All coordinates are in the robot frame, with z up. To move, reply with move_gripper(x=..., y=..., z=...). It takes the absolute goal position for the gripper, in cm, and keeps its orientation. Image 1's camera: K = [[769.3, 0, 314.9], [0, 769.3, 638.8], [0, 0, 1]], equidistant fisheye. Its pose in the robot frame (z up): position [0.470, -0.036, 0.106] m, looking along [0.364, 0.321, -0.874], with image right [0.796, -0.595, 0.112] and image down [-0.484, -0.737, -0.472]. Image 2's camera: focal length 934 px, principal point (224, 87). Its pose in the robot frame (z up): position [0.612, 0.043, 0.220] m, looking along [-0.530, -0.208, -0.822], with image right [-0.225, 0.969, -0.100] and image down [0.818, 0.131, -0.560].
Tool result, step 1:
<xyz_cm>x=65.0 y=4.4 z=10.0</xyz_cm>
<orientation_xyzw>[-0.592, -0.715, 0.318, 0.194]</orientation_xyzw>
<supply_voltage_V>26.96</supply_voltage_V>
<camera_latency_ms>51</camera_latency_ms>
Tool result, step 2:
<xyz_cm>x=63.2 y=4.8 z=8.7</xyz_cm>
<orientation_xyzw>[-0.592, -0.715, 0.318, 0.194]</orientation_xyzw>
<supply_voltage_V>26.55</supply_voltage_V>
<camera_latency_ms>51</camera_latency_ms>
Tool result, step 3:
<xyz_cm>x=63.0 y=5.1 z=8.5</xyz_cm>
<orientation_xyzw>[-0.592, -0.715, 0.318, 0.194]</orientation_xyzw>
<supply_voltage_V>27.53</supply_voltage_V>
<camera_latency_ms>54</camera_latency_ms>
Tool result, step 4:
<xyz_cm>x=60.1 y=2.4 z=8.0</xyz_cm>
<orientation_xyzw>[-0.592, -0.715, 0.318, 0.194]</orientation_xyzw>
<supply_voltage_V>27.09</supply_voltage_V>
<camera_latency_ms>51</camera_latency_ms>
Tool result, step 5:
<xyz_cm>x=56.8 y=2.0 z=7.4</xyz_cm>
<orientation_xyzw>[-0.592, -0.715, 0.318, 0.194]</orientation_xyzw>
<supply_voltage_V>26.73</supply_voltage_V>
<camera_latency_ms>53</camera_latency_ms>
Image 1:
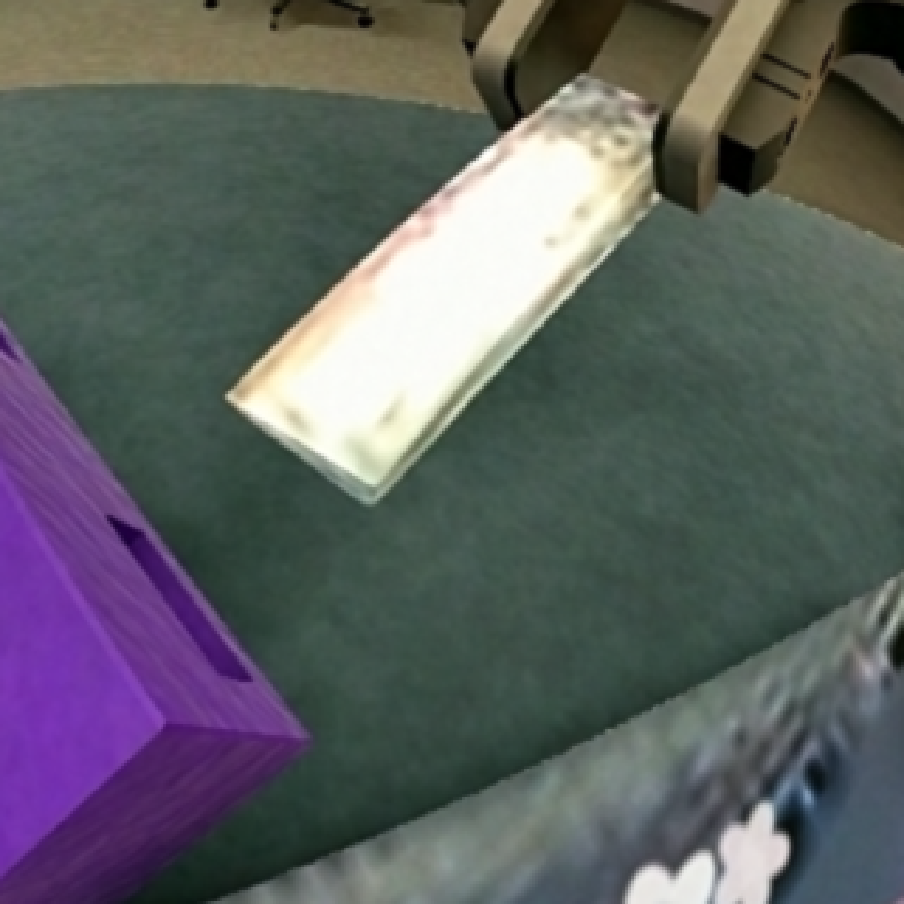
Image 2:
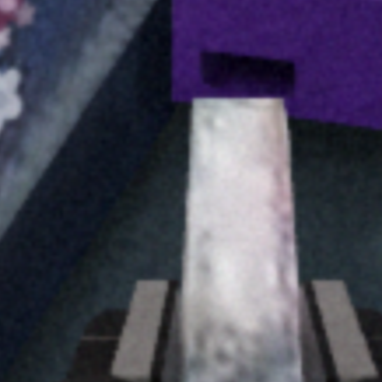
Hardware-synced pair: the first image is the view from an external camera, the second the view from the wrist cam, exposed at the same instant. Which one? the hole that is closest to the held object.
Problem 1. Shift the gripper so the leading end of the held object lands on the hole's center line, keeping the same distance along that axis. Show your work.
Now at x=56.8 y=2.0 z=7.4
Move by x=0.0 y=-0.2 z=0.0
x: 56.8 + 0.0 = 56.8
y: 2.0 - 0.2 = 1.8
z: 7.4 + 0.0 = 7.4
Answer: move_gripper(x=56.8, y=1.8, z=7.4)
